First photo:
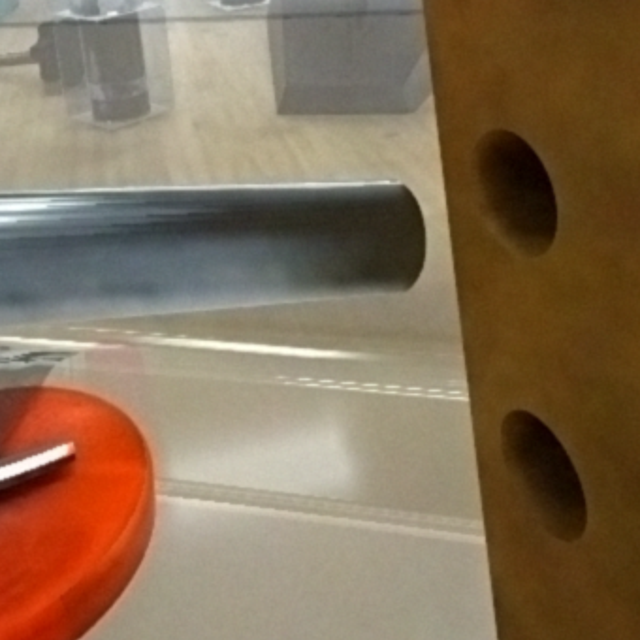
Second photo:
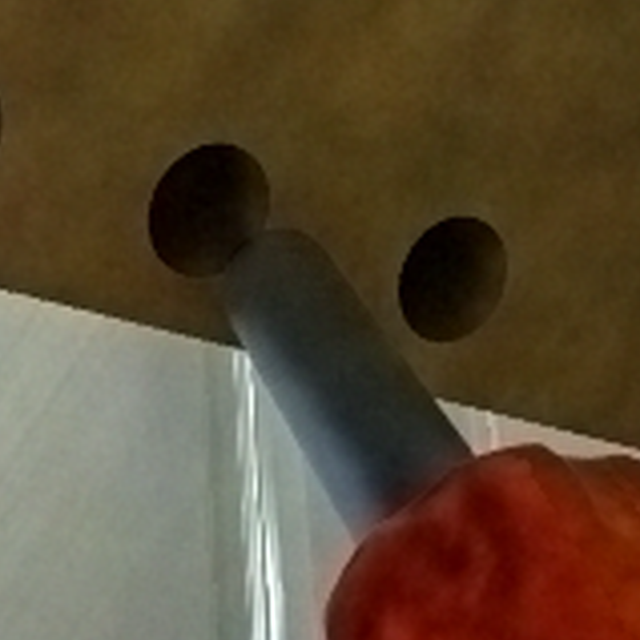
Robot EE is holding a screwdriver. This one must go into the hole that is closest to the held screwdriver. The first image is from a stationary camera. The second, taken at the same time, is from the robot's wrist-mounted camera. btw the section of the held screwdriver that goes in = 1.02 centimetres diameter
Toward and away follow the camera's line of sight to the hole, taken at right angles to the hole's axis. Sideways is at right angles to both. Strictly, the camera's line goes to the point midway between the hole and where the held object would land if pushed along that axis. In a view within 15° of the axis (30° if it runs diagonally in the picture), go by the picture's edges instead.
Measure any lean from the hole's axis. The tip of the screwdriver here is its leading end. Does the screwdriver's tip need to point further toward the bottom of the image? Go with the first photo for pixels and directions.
No

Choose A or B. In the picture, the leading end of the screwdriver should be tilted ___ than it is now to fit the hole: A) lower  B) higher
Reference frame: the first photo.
B

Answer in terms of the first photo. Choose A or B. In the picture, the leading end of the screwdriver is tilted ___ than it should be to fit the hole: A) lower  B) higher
A

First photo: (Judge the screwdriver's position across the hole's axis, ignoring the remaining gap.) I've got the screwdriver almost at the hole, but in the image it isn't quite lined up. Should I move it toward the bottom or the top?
top

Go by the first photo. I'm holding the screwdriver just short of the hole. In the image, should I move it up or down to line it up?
up

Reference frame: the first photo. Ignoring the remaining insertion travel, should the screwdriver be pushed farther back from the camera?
No.
